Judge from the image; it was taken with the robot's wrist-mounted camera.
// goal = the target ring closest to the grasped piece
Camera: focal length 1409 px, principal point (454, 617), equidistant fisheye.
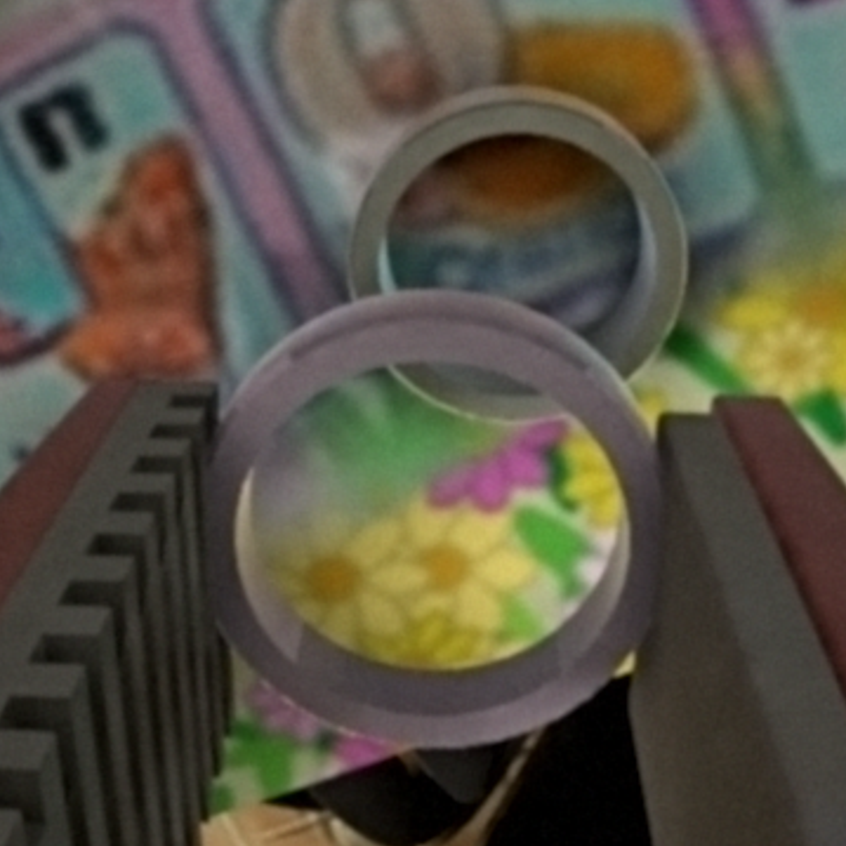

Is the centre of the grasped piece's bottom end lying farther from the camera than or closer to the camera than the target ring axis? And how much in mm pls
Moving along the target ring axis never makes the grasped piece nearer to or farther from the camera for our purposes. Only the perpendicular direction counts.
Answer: Farther, 4.4 mm
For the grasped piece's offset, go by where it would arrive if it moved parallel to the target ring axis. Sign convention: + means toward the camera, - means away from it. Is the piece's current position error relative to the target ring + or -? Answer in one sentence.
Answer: The error is -.
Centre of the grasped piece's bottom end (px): (433, 509)
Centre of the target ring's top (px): (518, 267)
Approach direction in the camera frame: [0.00, -0.49, 0.87]
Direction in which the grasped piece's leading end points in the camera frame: [0.01, -0.48, 0.88]
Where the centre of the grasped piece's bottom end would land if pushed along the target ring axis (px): (441, 329)
